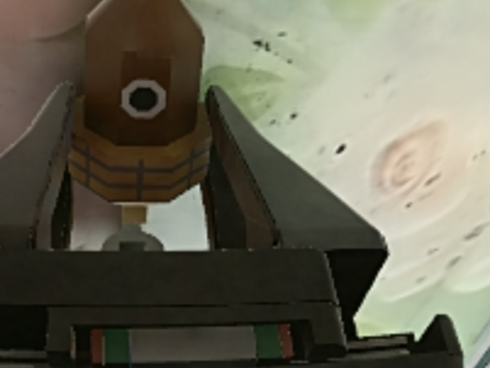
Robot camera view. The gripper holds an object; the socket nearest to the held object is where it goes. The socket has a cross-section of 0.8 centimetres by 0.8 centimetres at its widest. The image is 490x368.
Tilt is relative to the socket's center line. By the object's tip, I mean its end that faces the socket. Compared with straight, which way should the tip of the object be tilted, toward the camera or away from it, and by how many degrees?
Away from the camera, 2°
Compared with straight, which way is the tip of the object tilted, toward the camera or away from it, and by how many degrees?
Toward the camera, 2°
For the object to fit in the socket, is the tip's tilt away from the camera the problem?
No
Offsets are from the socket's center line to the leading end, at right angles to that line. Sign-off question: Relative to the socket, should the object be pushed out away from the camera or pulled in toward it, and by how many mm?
In toward the camera, 5.5 mm
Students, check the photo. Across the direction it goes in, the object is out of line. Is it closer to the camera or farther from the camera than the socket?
Farther
